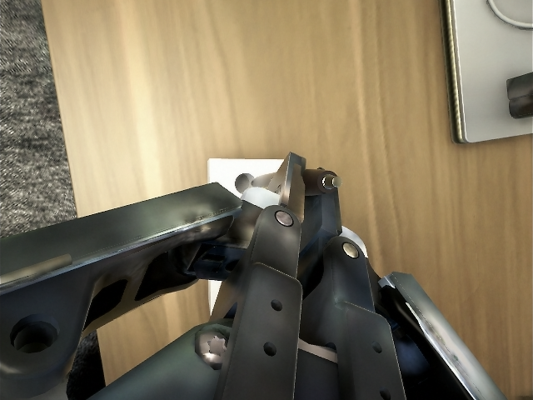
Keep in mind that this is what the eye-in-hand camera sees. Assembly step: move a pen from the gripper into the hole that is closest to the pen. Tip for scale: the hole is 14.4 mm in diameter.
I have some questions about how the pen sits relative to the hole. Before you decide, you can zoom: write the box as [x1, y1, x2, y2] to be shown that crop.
[200, 140, 300, 240]
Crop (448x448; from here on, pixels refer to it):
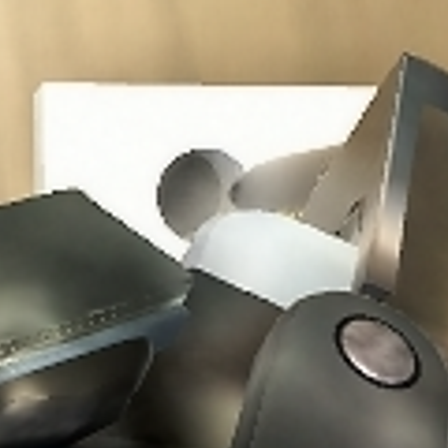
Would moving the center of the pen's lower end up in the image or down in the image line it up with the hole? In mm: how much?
Down, 0.4 mm
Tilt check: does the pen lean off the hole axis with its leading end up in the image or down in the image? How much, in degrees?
Down, 1°
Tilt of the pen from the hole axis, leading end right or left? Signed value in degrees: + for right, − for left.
0
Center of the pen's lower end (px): x=246, y=194
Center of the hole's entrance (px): x=204, y=196
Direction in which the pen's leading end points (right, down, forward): [-0.20, -0.04, 0.98]
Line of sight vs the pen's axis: 10°
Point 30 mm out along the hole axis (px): x=237, y=202
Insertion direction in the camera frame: [-0.20, -0.07, 0.98]
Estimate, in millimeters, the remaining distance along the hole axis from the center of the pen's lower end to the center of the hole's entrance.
Unclear from nearly end-on: about 0 to 5 mm. A side view would settle it.
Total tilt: 2°
